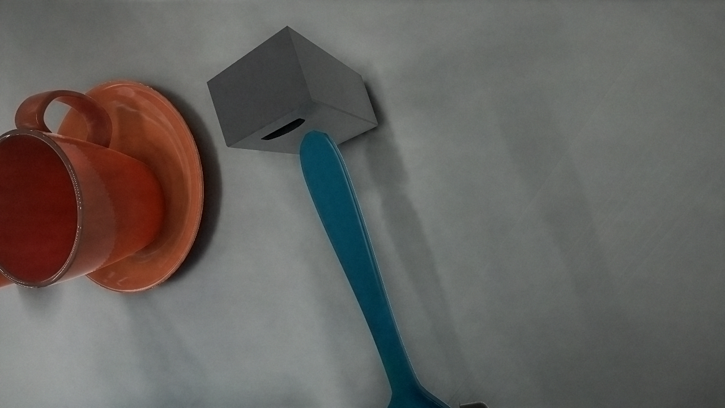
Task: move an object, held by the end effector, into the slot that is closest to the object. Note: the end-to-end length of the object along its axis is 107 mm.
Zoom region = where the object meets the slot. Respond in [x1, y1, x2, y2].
[190, 60, 450, 320]
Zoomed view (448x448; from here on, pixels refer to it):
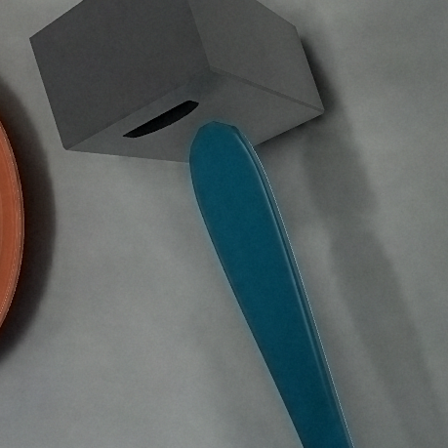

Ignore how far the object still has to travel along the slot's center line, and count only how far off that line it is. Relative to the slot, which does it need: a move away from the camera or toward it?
away

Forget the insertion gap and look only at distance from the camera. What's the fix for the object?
Move it away from the camera.

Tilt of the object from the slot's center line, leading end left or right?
left

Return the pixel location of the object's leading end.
(208, 125)

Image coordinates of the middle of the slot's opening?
(164, 120)

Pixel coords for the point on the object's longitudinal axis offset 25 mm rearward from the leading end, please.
(266, 270)

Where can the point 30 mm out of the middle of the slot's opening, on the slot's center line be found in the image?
(220, 292)

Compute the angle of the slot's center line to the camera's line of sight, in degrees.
71

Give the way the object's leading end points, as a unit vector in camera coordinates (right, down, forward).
[-0.37, -0.93, 0.04]

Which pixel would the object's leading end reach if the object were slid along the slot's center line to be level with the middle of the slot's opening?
(200, 101)

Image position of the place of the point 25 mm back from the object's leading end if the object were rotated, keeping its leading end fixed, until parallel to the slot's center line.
(257, 273)

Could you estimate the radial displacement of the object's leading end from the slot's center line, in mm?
7.7
